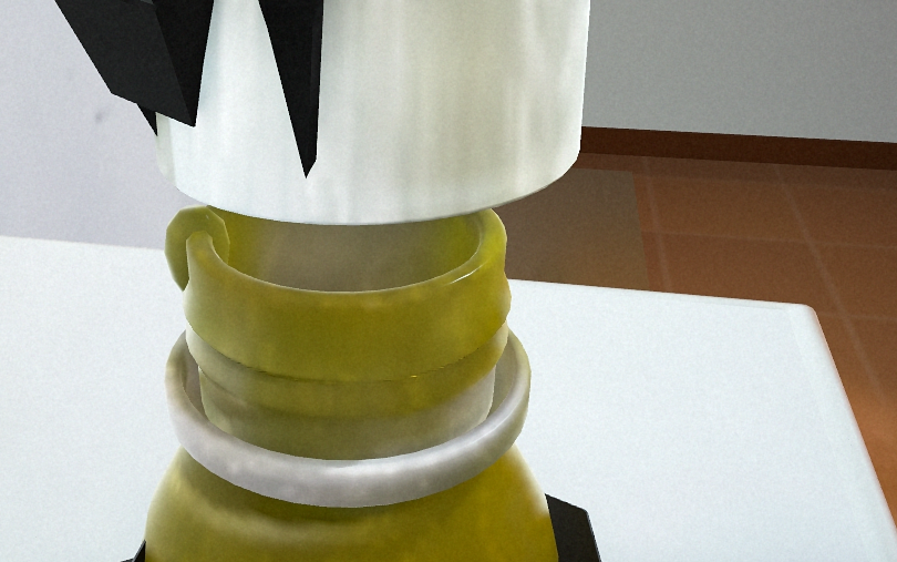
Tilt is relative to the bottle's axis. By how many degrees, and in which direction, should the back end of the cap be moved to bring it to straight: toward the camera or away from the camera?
3°, toward the camera
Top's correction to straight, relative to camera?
3° toward the camera.
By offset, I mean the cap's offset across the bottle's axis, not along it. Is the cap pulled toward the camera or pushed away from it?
pulled
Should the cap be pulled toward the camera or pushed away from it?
pushed
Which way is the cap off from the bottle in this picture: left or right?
right
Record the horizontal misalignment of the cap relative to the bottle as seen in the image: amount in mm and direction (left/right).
2.5 mm right
